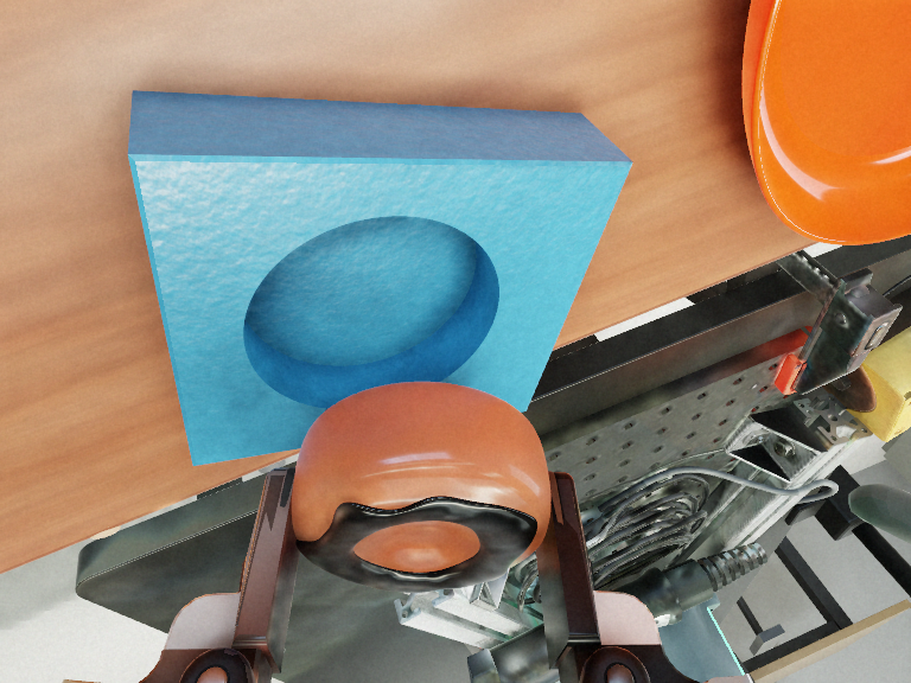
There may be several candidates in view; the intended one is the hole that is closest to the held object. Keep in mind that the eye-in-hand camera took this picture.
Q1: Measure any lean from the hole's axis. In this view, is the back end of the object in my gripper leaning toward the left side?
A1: Yes
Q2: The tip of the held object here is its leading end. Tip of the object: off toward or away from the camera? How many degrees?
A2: Away, 4°
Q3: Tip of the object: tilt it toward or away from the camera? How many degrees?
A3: Toward, 4°
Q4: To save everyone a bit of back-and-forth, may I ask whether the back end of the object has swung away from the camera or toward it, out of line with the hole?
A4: Toward
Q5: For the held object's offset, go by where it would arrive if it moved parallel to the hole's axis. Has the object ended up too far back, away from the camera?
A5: Yes
